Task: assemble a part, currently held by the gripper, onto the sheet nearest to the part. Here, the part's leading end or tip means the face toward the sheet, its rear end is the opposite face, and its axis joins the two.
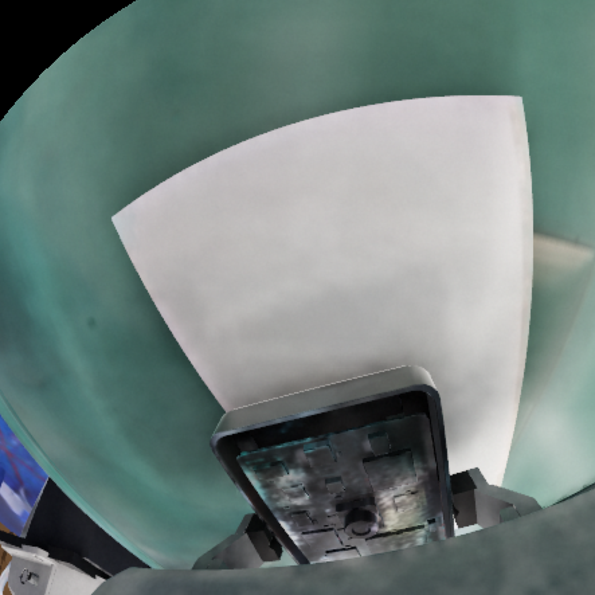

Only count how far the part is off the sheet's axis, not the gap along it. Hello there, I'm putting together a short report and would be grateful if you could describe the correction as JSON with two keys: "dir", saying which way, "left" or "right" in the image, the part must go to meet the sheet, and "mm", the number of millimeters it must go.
{"dir": "right", "mm": 20.3}
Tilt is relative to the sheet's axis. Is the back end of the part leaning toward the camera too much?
Yes
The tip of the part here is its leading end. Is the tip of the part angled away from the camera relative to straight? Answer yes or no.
yes
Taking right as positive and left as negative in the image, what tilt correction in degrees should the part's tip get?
-2.7°
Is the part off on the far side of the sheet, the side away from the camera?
Yes
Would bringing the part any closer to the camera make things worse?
No
